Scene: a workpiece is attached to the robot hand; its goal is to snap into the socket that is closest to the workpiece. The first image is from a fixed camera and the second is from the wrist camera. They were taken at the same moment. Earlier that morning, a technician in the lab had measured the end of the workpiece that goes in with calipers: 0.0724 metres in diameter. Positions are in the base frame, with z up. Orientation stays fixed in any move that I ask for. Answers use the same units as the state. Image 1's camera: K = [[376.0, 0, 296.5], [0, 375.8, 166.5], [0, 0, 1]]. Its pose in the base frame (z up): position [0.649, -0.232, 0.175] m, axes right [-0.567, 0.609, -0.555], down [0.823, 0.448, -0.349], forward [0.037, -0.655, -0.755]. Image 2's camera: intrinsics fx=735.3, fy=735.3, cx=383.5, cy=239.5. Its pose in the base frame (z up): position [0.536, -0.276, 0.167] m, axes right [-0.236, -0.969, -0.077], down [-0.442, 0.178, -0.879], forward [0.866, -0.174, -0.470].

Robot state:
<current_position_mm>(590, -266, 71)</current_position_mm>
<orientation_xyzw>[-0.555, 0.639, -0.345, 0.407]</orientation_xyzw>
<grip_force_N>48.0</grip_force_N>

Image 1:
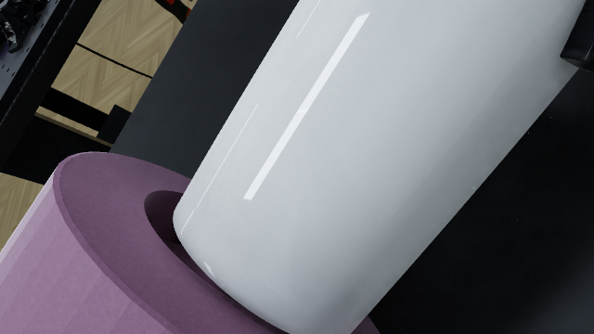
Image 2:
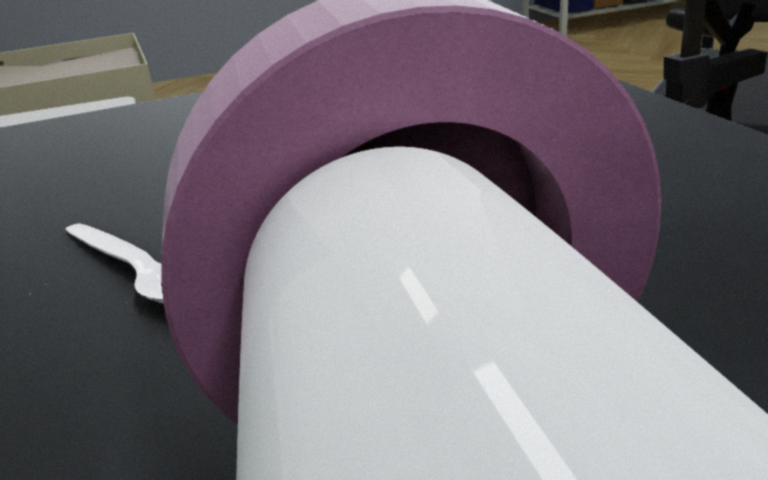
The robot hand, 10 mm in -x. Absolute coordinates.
(580, -266, 71)
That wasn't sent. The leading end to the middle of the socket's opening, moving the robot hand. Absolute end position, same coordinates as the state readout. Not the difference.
(592, -277, 69)
